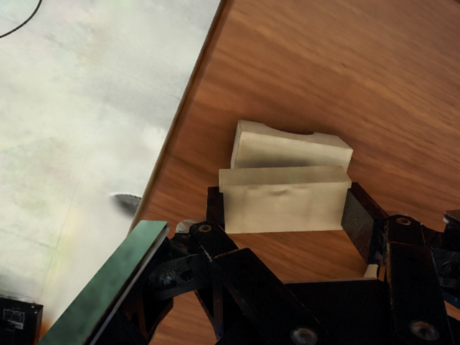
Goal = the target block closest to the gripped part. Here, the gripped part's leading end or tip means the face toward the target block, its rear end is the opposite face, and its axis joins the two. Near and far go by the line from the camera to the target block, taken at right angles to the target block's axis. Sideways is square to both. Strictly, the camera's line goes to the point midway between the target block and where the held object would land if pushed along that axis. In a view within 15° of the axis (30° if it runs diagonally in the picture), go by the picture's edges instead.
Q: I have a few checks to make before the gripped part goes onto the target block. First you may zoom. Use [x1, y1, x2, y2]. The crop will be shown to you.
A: [160, 90, 400, 330]
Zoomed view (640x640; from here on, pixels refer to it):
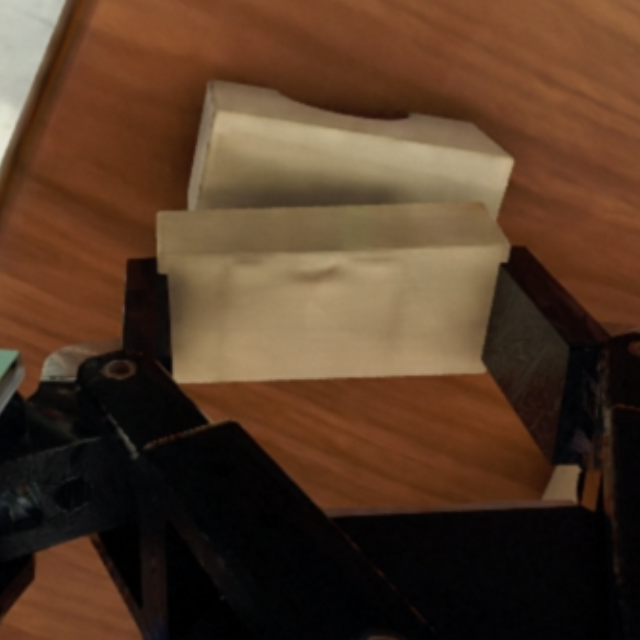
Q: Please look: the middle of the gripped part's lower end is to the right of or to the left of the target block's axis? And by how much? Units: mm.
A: Left, 11.6 mm
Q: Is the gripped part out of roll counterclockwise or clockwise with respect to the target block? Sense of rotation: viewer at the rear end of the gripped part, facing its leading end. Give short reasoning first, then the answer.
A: Across its leading end, its midline runs from (158, 274) to (473, 264)
Matched to the target block, that would run from (160, 249) to (466, 288)
So it's rolled about 11° counterclockwise
=> Counterclockwise
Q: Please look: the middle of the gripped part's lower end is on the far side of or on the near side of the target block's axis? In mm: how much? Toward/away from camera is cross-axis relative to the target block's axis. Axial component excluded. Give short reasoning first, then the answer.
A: Leading end at (316, 269), target block at (351, 200)
Gap along the axis ≈ 14.5 mm
Pushed straight on, it lands at (306, 240)
Its miss has a component of 18.0 px to the far side
Scale that way ≈ 4.53 px/mm
Offset = 18.0 / 4.53 = 4.0 mm
=> Far side, 4.0 mm
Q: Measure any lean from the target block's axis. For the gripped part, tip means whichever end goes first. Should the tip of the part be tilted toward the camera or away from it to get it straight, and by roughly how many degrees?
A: Away from the camera, 10°
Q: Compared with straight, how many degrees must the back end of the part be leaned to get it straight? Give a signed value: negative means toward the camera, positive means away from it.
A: -10°
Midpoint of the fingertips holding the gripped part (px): (319, 290)
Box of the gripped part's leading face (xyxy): [156, 199, 485, 333]
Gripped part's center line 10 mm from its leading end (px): (325, 300)
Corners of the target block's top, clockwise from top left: (213, 107), (518, 157), (478, 287), (188, 243)
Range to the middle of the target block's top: 19.0 cm
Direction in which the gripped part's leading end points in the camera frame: [-0.03, -0.52, 0.86]
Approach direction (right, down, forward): [-0.02, -0.36, 0.93]
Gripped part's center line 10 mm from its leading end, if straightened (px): (325, 292)
